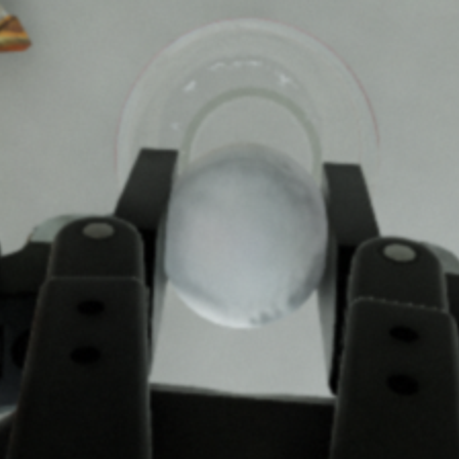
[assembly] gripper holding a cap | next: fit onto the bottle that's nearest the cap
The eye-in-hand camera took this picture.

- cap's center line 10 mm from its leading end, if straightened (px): [244, 229]
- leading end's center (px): [245, 222]
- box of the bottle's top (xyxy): [190, 98, 312, 225]
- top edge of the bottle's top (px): [250, 98]
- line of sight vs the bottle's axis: 2 deg
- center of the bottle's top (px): [250, 161]
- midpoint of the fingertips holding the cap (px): [244, 205]
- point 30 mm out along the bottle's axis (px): [250, 168]

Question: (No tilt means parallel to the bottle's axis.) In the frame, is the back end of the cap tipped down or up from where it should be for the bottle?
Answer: down

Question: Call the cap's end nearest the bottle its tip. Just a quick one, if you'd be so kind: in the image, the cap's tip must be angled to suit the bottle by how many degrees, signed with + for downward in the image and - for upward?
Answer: +13°
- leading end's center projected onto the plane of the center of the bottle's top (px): [245, 218]
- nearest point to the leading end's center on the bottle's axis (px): [250, 163]

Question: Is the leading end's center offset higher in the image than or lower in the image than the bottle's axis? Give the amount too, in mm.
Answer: lower, 10 mm

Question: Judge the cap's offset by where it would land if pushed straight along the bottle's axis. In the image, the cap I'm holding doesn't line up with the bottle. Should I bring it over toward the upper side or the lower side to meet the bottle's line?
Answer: upper
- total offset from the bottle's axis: 10 mm
